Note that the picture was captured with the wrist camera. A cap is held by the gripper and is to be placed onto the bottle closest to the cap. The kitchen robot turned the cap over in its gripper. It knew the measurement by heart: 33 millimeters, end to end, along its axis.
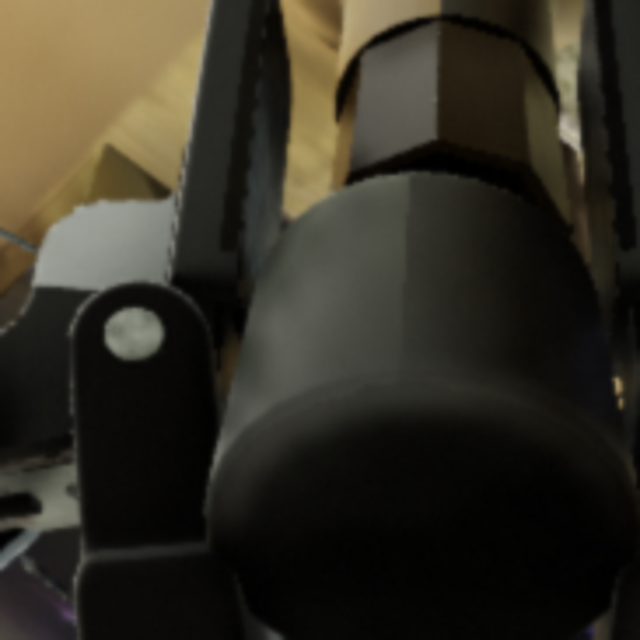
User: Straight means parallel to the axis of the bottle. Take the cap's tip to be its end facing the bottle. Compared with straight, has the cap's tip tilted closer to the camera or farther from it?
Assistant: Farther from the camera.
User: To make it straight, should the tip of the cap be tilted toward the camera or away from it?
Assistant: The tip should be tilted 8° toward the camera.
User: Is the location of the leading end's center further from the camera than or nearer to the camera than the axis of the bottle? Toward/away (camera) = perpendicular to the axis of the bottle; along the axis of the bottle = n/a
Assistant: Nearer
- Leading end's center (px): [426, 312]
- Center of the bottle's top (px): [446, 239]
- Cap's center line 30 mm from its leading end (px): [424, 526]
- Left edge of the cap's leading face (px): [256, 304]
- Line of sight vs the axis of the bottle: 38°
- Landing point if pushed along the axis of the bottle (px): [428, 208]
